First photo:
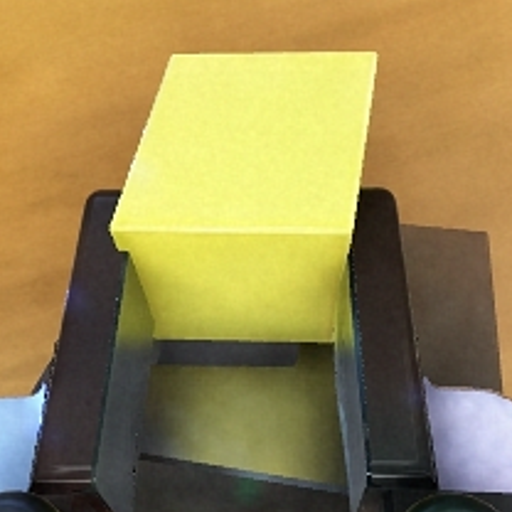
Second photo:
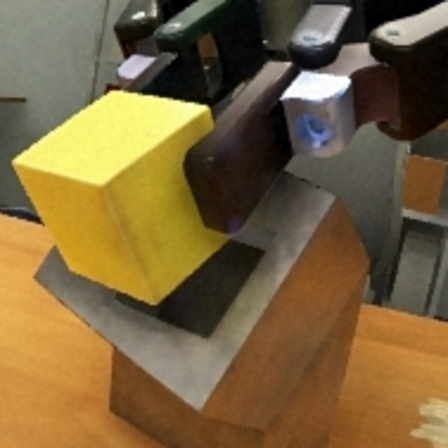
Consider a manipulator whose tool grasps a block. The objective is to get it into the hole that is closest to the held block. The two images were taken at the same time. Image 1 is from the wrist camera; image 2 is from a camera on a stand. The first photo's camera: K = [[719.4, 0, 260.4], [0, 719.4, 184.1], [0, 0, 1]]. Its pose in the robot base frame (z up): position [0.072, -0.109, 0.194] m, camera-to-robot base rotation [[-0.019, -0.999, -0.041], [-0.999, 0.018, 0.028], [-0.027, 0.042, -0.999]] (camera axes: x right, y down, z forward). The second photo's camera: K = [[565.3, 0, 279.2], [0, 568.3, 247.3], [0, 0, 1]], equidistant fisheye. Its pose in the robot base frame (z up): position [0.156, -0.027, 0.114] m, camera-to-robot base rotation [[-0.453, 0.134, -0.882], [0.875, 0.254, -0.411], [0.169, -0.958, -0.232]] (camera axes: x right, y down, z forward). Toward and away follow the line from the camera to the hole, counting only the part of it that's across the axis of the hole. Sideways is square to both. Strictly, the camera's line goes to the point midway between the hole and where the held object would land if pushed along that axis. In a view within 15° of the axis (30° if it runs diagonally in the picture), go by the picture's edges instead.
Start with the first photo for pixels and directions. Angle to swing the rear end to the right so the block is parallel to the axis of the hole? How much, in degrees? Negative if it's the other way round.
1.3

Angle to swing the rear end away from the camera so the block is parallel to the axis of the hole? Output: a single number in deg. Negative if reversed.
23.4

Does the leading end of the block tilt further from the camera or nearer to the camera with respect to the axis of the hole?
further

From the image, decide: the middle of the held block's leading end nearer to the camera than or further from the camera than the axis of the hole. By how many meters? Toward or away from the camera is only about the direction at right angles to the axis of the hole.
0.000 m

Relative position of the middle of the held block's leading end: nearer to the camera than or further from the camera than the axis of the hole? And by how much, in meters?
0.000 m
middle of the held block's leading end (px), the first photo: (260, 260)
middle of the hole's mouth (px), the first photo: (221, 298)
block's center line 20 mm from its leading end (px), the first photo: (256, 193)
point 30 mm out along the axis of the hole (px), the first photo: (208, 142)
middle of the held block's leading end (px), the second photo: (153, 251)
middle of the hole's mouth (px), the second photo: (191, 267)
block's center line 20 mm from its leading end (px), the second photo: (126, 185)
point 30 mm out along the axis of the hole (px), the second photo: (125, 215)
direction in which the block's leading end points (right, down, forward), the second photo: [0.14, 0.70, 0.70]
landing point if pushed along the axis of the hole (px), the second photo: (168, 262)
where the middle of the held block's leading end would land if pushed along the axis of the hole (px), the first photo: (261, 295)

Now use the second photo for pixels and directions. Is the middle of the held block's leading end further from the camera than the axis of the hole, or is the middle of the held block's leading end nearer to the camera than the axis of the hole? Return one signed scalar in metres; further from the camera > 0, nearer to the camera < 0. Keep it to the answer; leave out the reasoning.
0.006

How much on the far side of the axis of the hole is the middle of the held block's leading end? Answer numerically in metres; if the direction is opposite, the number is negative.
0.006
